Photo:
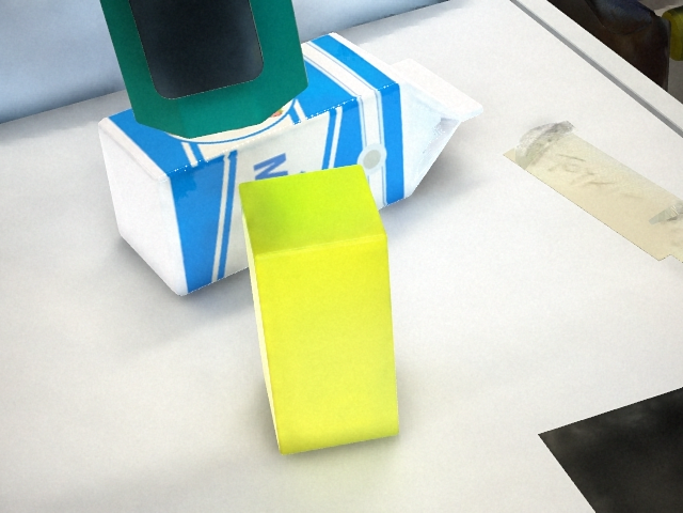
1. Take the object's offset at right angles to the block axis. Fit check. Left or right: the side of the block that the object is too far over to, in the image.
Left
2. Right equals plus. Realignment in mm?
16.3 mm
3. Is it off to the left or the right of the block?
left
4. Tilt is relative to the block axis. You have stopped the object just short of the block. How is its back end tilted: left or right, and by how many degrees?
Left, 5.4°
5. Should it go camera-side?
Yes.
